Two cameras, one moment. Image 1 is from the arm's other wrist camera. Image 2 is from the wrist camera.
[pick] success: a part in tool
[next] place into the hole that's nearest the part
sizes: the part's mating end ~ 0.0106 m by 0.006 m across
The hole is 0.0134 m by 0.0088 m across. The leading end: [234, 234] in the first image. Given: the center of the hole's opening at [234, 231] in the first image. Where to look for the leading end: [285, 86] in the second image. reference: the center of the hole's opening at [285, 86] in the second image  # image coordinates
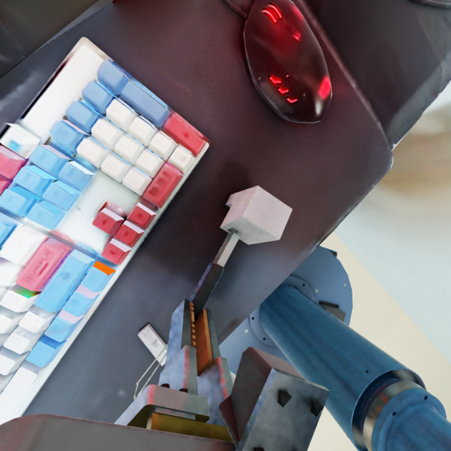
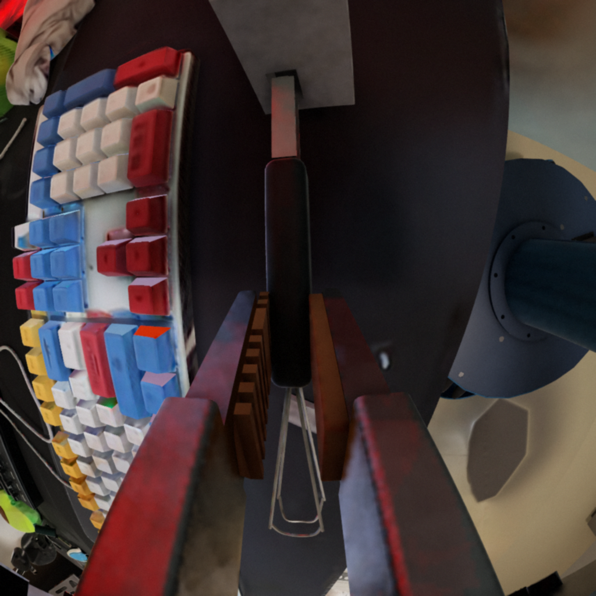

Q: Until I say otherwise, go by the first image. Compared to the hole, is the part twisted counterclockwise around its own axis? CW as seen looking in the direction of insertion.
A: no
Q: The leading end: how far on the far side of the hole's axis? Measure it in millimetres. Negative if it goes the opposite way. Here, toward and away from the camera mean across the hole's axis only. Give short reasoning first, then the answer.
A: The first image: leading end at [234, 234], hole at [234, 231]
The second image: leading end at [285, 86], hole at [285, 86]
Let g be the gap along the axis, d the offset away from the first image's camera, and s the offset to the right in the first image
s ≈ 1.0 mm
In the first image it looks 1.6 mm out along the axis: 0.96 g + 0.28 d = 1.6
In the second image it looks 0.0 mm across the axis (right is positive): 0.47 d + 0.88 s = 0.0
Solving: g = 2.2 mm, d = -1.9 mm
So: -1.9
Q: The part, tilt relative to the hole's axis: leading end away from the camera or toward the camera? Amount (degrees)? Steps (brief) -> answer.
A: If it were straight, the part would be seen about 74° from end-on
It's seen about 80° from end-on
Its tail end leans 80 - 74 = 6° away from the camera, so its leading end points toward the camera
So: 6° toward
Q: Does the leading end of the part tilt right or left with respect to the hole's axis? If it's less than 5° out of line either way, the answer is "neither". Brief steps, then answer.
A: Leading end at [234, 234]
50 mm back along its center line: [202, 292]
If it were straight, that would be at [204, 294]
The difference has a component of 2.4 px left
At about 1.37 px/mm, that's 2.4 / 1.37 = 1.8 mm
Its tail end leans asin(1.8 / 50) = 2° that way, so its leading end points right
So: neither
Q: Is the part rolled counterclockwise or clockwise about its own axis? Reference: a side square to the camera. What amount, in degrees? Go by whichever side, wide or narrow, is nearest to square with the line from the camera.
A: Hard to tell from this view: somewhere between 42° clockwise and 7° clockwise. A closer look or another angle would help.
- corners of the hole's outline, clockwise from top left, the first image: [227, 229], [232, 227], [242, 233], [235, 235]
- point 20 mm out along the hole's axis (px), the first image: [223, 253]
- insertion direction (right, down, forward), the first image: [0.45, -0.85, 0.29]
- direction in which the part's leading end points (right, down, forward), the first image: [0.48, -0.86, 0.18]
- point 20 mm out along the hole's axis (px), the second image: [285, 137]
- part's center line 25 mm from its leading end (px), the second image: [287, 160]
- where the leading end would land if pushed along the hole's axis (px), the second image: [285, 81]
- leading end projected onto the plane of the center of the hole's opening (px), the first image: [235, 231]
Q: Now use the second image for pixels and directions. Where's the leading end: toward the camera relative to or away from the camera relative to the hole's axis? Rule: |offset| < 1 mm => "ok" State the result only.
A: toward
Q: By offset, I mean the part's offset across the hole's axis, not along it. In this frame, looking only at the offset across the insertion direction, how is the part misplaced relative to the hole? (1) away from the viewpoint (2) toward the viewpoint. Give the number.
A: 2
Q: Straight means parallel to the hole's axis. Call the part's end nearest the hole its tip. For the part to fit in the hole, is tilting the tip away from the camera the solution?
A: Yes
